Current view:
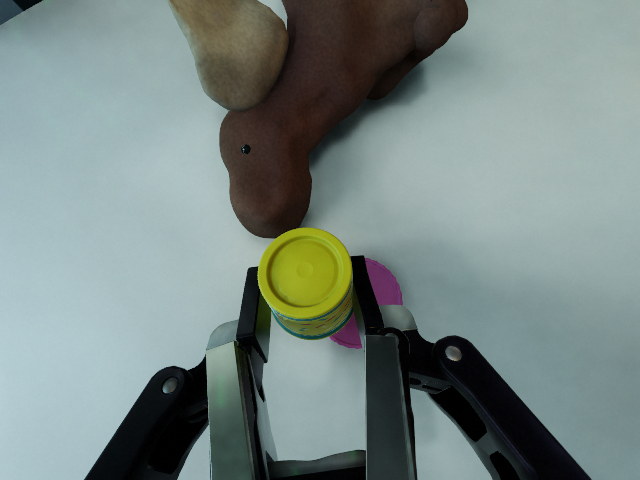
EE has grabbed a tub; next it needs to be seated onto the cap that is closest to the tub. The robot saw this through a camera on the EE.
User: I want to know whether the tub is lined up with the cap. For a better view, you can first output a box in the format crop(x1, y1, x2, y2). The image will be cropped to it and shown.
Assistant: crop(130, 130, 470, 470)
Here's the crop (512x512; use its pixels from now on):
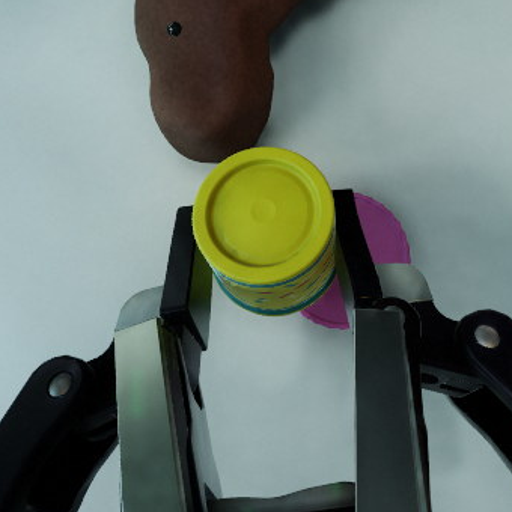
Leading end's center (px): (276, 248)
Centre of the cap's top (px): (343, 258)
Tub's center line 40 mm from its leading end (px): (265, 217)
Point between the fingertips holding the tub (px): (269, 213)
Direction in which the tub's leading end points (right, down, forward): [0.05, 0.40, 0.91]
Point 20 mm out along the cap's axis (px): (355, 261)
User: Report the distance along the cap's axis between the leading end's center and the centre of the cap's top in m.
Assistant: Unclear when looking along the axis: probably 0.0000 to 0.0130 m. A side view would settle it.
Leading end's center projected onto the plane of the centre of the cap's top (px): (275, 247)
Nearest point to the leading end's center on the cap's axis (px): (349, 259)
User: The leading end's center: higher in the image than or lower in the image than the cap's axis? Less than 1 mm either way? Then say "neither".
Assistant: Higher
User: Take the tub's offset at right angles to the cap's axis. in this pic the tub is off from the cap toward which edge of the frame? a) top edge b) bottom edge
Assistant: a
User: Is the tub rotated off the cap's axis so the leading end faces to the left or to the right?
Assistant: Right
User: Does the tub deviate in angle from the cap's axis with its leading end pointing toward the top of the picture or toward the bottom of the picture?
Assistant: Down
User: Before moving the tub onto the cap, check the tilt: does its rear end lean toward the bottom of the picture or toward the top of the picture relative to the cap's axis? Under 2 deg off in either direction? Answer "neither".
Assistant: Up
